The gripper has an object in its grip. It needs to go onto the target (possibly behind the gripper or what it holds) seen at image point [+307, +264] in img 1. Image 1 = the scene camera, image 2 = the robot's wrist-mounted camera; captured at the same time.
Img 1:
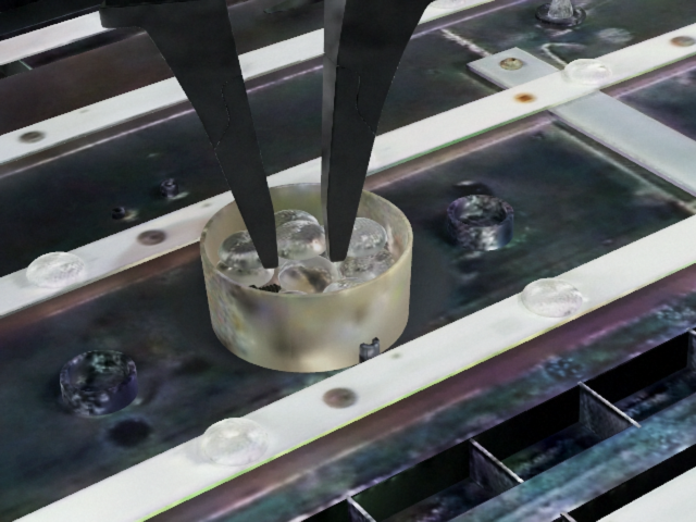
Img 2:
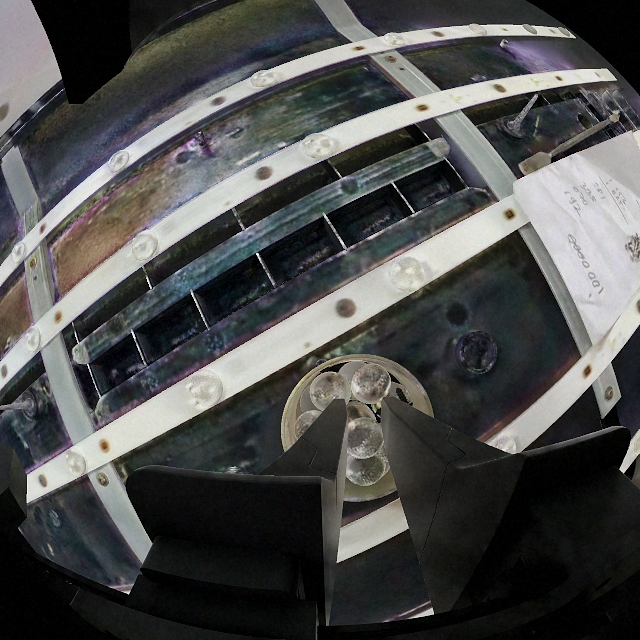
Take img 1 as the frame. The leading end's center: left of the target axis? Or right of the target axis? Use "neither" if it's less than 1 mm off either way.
left

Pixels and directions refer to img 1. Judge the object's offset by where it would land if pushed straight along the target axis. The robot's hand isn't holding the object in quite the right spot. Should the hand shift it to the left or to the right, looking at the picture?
It should shift it to the right.

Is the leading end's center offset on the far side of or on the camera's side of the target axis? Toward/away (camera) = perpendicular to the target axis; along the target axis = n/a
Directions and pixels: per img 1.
far side

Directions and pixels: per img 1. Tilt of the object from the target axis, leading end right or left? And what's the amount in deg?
right, 1°

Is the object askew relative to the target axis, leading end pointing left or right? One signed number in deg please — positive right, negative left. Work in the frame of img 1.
1
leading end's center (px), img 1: (299, 244)
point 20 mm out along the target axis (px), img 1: (304, 198)
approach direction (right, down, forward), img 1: [0.03, 0.84, 0.55]
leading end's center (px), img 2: (362, 437)
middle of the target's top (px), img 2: (357, 426)
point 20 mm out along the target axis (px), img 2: (362, 440)
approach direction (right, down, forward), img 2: [0.03, 0.12, 0.99]
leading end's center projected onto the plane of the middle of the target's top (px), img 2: (361, 435)
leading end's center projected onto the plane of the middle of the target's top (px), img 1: (300, 257)

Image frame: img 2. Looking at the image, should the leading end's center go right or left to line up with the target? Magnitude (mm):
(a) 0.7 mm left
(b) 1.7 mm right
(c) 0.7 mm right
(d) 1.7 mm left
d

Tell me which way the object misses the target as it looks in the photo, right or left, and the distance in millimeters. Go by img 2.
Right, 1.7 millimeters
